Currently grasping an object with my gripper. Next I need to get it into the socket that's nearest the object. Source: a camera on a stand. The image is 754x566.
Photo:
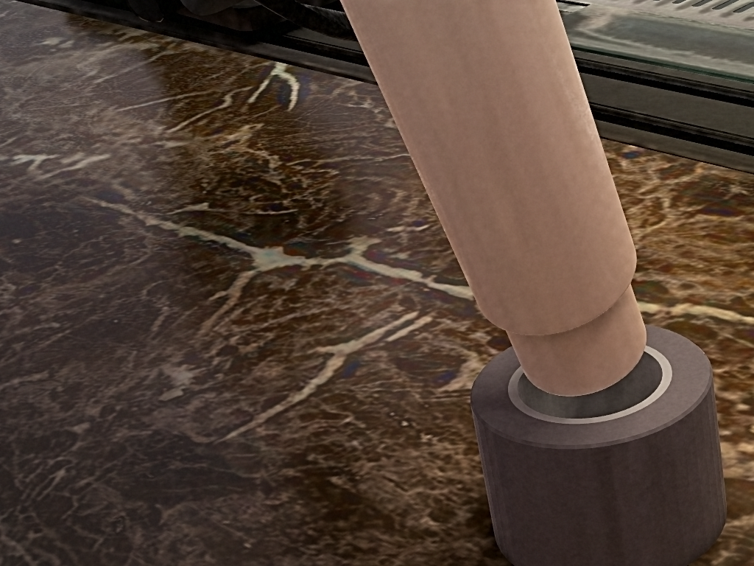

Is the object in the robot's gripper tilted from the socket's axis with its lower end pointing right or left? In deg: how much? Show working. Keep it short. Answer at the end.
Lower end at [584, 351]
50 mm back along its center line: [510, 158]
If it were straight, that would be at [550, 115]
The difference has a component of 45.1 px left
At about 5.57 px/mm, that's 45.1 / 5.57 = 8.1 mm
Its rear end leans asin(8.1 / 50) = 9° that way, so its lower end points right
=> right, 9 degrees

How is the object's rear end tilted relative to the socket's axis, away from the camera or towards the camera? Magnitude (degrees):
towards, 15 degrees
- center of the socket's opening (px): [589, 379]
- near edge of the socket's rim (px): [594, 417]
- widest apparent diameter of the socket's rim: 146 px
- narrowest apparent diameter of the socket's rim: 73 px
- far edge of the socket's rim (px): [584, 344]
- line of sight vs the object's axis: 47 degrees
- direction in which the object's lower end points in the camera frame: [0.34, 0.71, 0.61]
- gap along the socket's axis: 6.4 mm
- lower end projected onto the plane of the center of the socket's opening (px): [588, 379]
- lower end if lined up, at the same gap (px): [585, 351]
